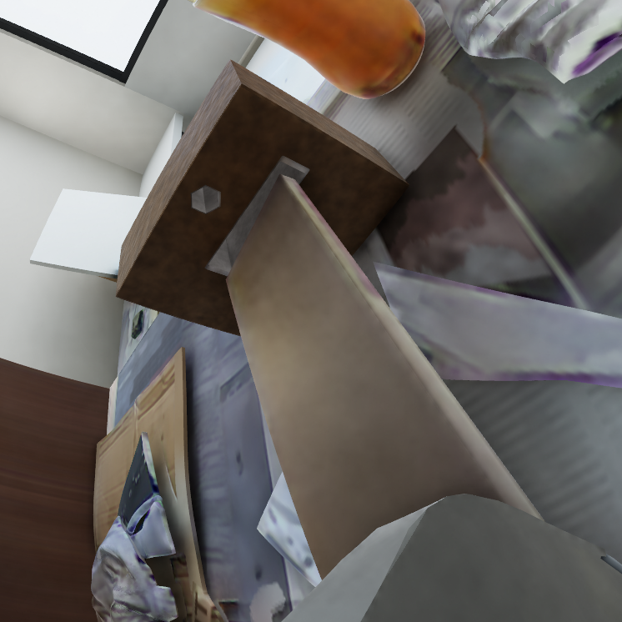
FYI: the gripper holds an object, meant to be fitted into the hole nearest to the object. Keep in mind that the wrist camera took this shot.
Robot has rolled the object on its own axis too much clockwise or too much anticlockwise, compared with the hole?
anticlockwise
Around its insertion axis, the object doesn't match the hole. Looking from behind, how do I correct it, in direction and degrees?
Clockwise by 5°
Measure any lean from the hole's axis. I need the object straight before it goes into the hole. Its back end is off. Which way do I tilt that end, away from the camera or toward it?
Away from the camera.
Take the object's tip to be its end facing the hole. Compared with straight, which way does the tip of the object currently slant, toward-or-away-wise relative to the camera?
Away from the camera
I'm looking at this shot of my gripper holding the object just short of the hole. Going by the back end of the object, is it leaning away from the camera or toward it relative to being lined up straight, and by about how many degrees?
Toward the camera, 6°
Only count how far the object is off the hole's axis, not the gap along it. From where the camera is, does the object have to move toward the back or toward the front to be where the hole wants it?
front
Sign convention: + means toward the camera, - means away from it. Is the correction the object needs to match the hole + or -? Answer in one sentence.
The correction is +.
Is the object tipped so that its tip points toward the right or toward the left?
Its tip points toward the left.
